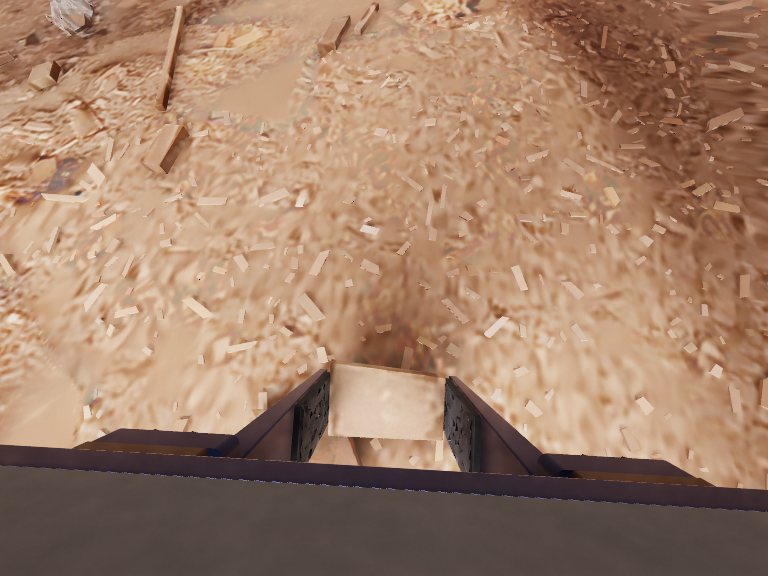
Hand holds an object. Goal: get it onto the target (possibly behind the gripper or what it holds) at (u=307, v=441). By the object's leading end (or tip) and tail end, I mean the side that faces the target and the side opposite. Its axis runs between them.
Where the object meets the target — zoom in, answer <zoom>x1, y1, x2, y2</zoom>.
<zoom>220, 176, 620, 576</zoom>
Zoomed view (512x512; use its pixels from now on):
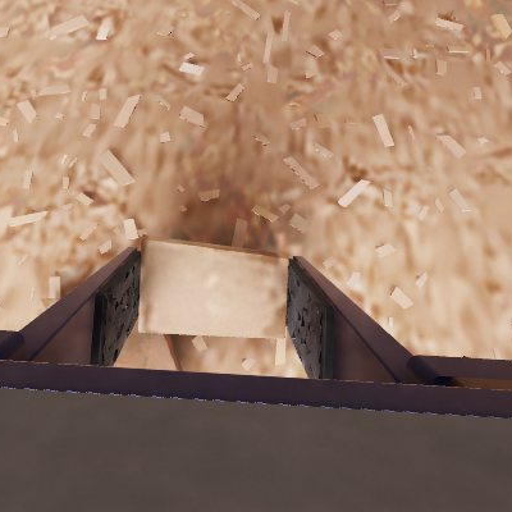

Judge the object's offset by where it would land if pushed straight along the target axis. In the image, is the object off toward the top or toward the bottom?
Top

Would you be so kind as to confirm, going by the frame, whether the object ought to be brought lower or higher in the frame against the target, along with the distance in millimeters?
Lower, 20.8 mm

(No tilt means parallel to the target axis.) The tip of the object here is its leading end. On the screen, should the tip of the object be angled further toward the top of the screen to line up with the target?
No

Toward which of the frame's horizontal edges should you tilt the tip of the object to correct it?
Toward the bottom edge

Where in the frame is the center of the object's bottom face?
(213, 282)

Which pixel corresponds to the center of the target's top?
(112, 340)

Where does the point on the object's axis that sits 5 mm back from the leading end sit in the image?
(213, 285)

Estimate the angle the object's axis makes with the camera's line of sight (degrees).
15.9

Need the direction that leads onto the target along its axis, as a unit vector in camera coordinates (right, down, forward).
[0.02, 0.38, 0.93]

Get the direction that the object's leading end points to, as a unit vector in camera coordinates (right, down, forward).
[0.02, 0.07, 1.00]

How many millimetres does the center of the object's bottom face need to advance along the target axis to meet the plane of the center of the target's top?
Can't tell exactly when looking along the axis: roughly 0 to 10 mm. A look from the side would settle it.

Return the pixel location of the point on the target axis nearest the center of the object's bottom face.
(108, 341)

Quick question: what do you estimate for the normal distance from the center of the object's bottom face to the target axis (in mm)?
44.3
